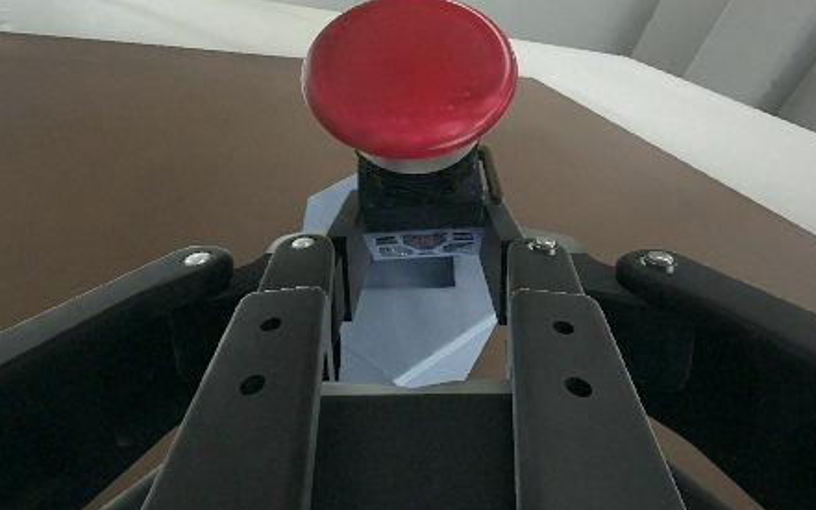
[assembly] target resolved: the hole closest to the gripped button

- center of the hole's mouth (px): (396,245)

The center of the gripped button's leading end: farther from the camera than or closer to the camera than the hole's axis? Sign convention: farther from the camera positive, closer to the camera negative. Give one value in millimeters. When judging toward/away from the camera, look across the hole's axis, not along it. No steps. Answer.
1.4

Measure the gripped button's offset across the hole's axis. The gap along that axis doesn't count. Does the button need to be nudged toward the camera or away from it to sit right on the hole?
Toward it
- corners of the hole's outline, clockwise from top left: (344,209), (451,206), (457,288), (334,289)

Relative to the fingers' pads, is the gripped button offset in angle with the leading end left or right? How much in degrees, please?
right, 2 deg
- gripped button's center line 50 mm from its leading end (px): (412,144)
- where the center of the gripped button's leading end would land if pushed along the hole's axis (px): (425,235)

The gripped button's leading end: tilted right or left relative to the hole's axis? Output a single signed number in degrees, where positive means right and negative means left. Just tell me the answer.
1

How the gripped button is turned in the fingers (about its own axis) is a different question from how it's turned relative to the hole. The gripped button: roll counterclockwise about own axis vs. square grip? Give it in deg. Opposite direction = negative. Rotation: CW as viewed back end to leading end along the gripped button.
2
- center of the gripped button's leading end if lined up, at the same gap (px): (393,236)

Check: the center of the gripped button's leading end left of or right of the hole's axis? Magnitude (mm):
right, 11.1 mm

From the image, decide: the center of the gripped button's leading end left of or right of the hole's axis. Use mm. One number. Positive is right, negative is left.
11.1
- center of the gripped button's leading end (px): (424,226)
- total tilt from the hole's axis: 1 deg
